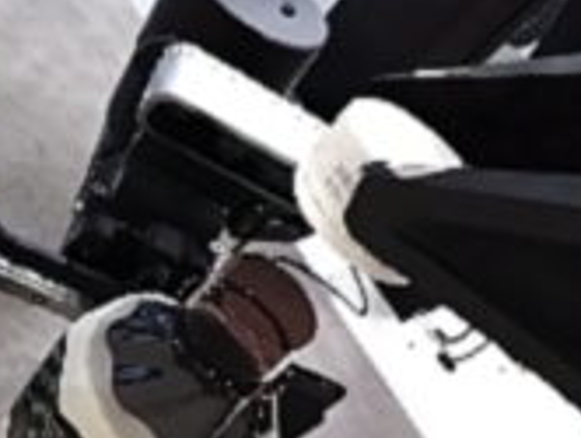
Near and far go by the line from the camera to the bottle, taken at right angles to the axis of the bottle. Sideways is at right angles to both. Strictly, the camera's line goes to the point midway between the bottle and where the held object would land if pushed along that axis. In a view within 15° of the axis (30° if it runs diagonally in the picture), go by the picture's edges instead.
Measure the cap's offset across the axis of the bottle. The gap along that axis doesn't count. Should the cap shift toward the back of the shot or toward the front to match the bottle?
Toward the front
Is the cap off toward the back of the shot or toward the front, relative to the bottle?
Toward the back
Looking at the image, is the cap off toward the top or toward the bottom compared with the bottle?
It's off toward the bottom of the image.
